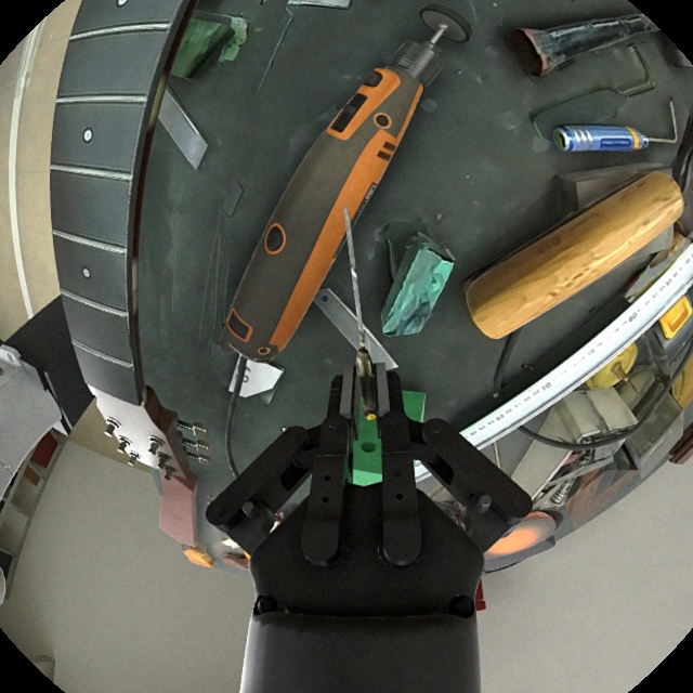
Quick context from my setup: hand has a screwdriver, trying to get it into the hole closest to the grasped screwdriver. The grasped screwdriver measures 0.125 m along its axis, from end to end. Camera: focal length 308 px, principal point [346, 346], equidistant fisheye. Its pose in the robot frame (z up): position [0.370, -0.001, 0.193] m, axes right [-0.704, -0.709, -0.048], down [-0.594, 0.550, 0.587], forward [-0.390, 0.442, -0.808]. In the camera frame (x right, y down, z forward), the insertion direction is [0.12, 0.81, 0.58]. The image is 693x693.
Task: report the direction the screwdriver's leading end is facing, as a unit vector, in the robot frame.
[-0.79, 0.61, 0.04]
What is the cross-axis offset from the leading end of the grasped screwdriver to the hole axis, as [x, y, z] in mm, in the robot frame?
[2.1, 2.8, 0.1]
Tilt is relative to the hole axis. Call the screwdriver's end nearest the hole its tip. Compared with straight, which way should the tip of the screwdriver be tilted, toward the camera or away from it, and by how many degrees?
Away from the camera, 2°
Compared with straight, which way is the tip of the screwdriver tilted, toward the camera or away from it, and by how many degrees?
Toward the camera, 2°
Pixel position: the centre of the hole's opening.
[368, 447]
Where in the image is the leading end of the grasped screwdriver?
[370, 416]
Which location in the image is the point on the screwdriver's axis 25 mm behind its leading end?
[367, 387]
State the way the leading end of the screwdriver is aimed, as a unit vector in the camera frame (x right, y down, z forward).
[0.13, 0.83, 0.55]
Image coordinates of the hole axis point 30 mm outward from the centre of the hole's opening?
[365, 419]
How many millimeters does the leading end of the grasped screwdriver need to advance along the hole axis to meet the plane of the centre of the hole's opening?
32.3 mm
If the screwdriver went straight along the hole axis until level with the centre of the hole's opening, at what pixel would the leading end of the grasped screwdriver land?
[373, 446]
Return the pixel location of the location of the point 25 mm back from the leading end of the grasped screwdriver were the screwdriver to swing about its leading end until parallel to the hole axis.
[367, 388]
